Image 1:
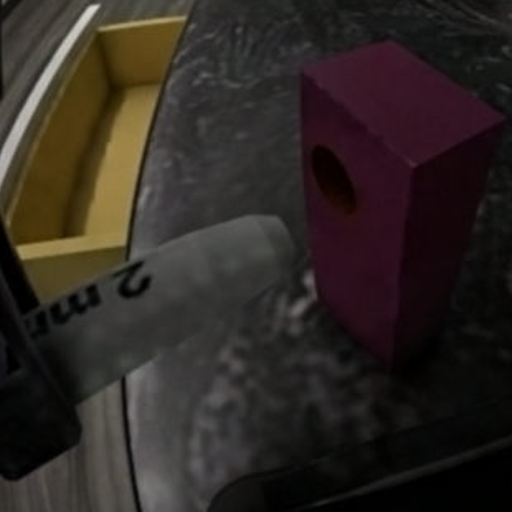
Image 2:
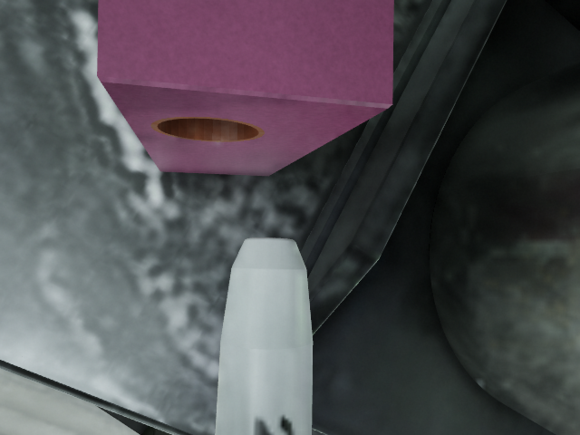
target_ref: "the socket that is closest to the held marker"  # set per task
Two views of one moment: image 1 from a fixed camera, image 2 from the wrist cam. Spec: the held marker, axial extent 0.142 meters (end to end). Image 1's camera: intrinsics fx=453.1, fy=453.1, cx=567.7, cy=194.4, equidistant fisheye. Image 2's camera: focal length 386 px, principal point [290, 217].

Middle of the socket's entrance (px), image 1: [332, 181]
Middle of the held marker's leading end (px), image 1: [284, 237]
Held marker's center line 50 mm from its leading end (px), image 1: [91, 339]
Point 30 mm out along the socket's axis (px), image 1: [239, 234]
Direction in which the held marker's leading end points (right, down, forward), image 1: [0.48, -0.34, 0.81]
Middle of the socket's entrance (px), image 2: [209, 131]
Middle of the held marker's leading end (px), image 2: [269, 238]
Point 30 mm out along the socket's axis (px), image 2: [207, 267]
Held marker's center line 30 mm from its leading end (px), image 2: [267, 387]
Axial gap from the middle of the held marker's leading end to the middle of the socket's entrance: 23.3 mm
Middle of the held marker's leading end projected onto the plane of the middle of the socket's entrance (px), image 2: [271, 128]
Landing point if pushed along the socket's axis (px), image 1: [360, 192]
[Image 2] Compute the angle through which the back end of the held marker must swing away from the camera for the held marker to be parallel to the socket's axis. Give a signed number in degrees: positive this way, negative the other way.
6
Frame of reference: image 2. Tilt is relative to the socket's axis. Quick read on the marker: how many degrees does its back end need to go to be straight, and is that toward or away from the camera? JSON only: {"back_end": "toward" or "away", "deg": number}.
{"back_end": "away", "deg": 6}
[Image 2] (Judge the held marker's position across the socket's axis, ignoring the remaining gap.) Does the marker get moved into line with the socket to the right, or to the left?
left
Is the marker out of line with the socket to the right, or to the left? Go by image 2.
right
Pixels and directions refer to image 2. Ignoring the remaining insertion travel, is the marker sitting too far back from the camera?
No.
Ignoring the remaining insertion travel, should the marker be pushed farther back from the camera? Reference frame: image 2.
Yes.
